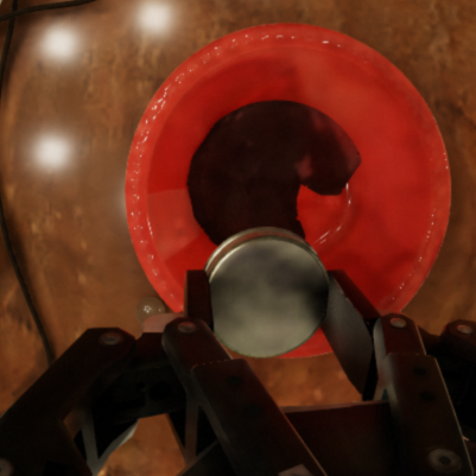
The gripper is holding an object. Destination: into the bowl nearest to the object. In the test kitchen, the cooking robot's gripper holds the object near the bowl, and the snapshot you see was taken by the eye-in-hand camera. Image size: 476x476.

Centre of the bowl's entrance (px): (294, 196)
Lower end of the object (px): (262, 289)
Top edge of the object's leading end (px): (265, 226)
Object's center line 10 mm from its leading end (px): (267, 299)
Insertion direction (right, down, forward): [0.12, -0.18, 0.98]
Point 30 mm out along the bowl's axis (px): (301, 206)
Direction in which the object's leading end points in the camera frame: [-0.03, -0.21, 0.98]
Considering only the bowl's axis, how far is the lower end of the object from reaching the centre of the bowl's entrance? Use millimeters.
Hard to tell from nearly end-on: roughly 24 to 46 mm. A look from the side would settle it.
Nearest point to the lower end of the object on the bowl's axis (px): (304, 210)
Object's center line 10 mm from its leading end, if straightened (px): (263, 298)
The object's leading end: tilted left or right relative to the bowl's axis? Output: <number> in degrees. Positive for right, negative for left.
-9
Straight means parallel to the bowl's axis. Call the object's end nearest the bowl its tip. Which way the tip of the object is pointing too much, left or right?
It points too much to the left.
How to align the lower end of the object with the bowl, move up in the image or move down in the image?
Up
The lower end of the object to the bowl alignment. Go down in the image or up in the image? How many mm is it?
Up, 28.3 mm
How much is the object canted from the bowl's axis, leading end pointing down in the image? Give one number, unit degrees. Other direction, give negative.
-2
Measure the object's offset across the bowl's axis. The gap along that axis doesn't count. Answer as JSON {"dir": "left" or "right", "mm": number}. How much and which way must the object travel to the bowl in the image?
{"dir": "right", "mm": 13.4}
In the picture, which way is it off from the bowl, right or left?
left
